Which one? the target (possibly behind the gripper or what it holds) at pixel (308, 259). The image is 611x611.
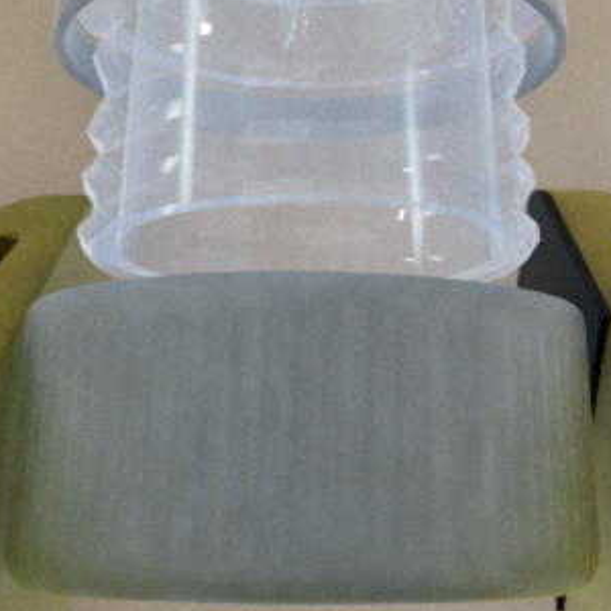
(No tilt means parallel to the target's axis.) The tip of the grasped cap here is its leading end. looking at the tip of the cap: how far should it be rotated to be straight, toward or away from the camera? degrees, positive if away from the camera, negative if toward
+2°
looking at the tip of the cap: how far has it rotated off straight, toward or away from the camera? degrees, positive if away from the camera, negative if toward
-2°
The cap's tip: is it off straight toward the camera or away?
Toward, by 2°.
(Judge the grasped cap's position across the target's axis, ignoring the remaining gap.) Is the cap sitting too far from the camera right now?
Yes
